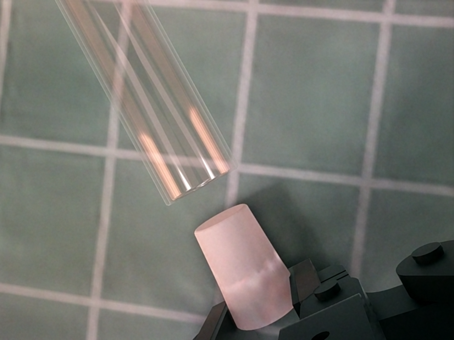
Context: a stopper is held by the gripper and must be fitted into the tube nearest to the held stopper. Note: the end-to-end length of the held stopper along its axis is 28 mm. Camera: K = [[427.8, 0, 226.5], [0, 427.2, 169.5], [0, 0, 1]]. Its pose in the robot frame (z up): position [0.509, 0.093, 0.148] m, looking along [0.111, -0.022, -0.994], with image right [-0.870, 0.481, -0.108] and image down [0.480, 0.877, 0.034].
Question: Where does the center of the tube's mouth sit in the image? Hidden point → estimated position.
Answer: [203, 186]
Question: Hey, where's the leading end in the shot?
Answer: [219, 217]
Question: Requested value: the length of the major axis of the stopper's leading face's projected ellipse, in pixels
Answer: 60 px
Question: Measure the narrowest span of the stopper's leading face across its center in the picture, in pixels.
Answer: 9 px
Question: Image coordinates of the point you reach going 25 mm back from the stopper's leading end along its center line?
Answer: [263, 298]
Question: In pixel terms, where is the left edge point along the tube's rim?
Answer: [170, 204]
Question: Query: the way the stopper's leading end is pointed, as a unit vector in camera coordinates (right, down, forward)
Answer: [-0.47, -0.88, -0.05]
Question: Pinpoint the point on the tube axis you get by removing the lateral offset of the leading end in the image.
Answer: [221, 219]
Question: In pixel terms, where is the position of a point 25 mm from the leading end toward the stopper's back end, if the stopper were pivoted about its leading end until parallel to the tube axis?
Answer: [265, 300]
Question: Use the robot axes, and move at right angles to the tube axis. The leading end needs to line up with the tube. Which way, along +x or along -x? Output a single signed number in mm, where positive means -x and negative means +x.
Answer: 2.0
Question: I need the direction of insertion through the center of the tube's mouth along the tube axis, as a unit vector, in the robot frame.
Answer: [0.00, -1.00, 0.00]
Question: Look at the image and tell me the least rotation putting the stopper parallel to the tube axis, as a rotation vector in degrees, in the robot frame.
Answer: [4, 0, 1]
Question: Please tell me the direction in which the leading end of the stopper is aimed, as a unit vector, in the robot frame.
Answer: [-0.02, -1.00, 0.07]
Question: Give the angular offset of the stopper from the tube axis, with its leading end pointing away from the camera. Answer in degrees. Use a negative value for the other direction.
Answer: -4
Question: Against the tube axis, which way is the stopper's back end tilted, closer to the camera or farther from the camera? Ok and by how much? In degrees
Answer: Farther, 4 degrees
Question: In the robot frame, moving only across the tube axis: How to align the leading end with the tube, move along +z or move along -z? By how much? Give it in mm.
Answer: +z, 10.2 mm
